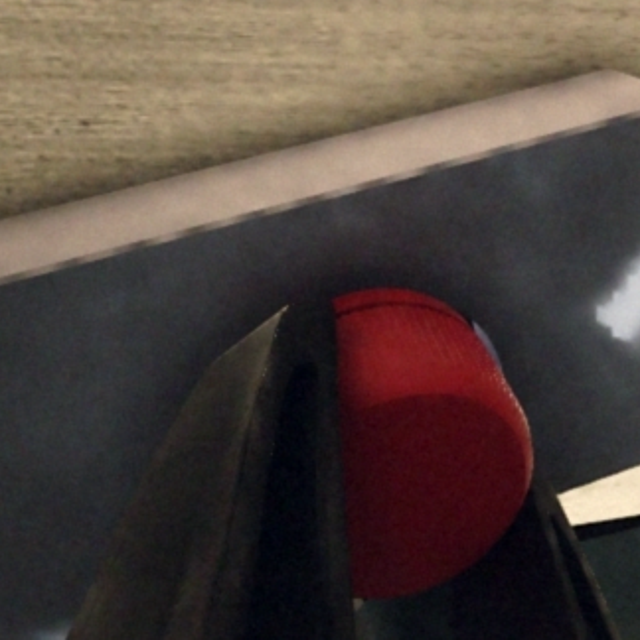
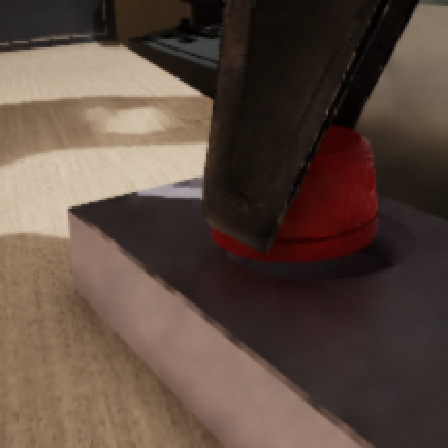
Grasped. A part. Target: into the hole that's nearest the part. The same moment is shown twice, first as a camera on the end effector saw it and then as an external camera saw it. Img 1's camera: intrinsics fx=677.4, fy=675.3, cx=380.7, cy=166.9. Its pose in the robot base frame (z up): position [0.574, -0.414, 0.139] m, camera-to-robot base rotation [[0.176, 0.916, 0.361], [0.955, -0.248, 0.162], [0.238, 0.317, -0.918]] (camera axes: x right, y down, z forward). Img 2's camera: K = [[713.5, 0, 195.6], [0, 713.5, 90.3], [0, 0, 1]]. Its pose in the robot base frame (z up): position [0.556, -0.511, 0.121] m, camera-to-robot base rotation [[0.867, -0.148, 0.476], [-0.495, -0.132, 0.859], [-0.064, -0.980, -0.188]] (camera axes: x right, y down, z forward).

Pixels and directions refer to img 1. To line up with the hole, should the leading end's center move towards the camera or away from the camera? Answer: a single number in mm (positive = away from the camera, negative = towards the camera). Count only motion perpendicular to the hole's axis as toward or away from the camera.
6.1

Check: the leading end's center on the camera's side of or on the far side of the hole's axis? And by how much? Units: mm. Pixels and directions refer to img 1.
Camera's side, 6.1 mm
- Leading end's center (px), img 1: (370, 397)
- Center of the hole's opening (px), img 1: (376, 415)
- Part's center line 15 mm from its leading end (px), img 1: (403, 486)
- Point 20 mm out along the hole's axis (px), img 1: (419, 537)
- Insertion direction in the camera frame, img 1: [-0.24, -0.32, 0.92]
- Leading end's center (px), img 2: (291, 227)
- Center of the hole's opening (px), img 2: (316, 236)
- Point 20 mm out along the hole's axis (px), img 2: (312, 135)
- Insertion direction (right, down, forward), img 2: [0.06, 0.98, 0.19]
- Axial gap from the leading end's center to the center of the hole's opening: 3.5 mm
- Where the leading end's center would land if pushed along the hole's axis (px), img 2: (292, 245)
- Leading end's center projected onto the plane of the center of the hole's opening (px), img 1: (364, 380)

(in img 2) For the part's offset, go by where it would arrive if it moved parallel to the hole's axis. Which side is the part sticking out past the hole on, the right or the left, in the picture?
left

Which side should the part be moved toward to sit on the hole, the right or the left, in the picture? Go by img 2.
right

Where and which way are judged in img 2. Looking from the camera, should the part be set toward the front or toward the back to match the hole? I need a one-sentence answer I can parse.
It should be set toward the back.

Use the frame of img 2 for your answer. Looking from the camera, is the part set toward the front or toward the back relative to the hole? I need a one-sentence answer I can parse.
It is set toward the front.
